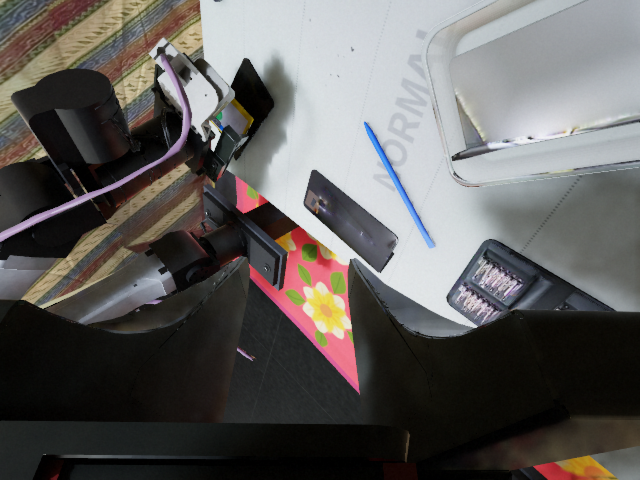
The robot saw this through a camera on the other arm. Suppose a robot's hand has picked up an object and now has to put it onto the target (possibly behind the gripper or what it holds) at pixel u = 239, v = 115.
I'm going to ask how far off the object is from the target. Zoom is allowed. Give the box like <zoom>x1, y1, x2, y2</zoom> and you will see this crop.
<zoom>130, 10, 310, 190</zoom>
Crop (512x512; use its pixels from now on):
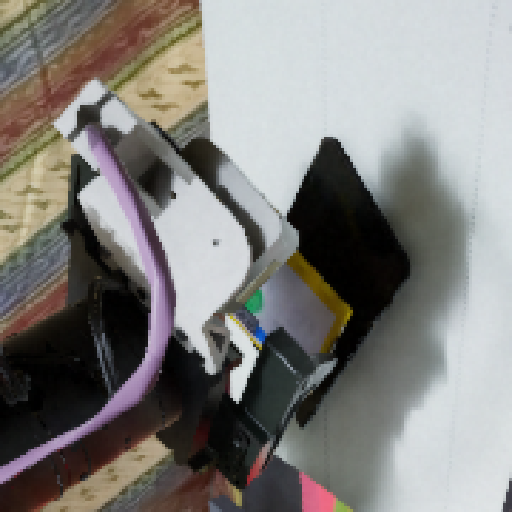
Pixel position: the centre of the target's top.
(311, 298)
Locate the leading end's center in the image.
(285, 306)
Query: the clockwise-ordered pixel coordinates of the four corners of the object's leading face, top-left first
(255, 202), (353, 310), (311, 395), (225, 302)
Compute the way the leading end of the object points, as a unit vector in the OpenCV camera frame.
[0.59, -0.63, 0.51]
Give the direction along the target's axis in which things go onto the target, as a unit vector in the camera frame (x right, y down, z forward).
[0.69, -0.43, 0.58]
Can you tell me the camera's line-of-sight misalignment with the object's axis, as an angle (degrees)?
58 degrees
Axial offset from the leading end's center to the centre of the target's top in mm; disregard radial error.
12.6 mm
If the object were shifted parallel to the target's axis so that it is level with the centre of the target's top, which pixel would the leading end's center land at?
(306, 300)
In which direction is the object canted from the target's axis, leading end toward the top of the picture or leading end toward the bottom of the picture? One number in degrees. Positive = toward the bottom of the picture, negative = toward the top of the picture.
-13
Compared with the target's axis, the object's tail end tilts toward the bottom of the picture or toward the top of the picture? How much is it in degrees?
down, 13 degrees
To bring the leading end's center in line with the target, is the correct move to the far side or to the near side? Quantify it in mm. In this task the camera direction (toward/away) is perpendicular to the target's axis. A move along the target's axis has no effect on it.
Can't tell exactly from this view: probably between 12.0 mm to the near side and 0.0 mm. A closer look or another angle would help.
